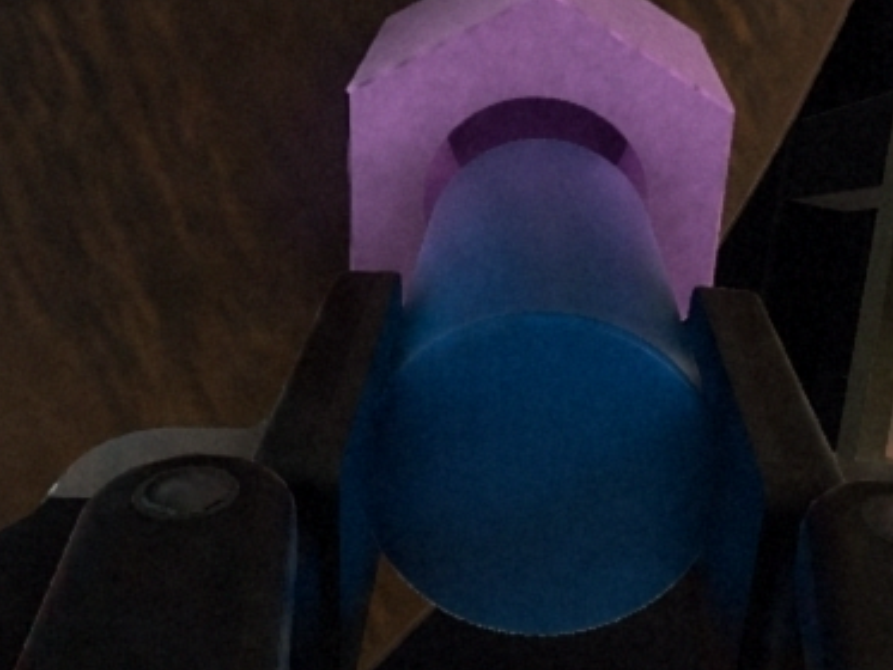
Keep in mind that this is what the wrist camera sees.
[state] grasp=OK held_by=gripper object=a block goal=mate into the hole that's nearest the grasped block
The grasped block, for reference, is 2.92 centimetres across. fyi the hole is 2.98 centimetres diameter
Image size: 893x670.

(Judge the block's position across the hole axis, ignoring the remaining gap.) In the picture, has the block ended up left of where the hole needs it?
No
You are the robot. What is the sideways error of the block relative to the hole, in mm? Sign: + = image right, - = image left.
+1 mm
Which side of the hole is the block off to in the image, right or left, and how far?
Right, 1 mm
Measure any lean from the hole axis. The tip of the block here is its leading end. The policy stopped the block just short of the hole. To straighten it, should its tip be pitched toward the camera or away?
Its tip should be pitched toward the camera.
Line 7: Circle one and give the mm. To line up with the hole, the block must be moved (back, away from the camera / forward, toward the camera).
Forward, toward the camera, 4 mm
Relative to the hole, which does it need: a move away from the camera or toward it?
toward
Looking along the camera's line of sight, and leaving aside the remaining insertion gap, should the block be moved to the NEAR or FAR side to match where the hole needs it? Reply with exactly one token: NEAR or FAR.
NEAR
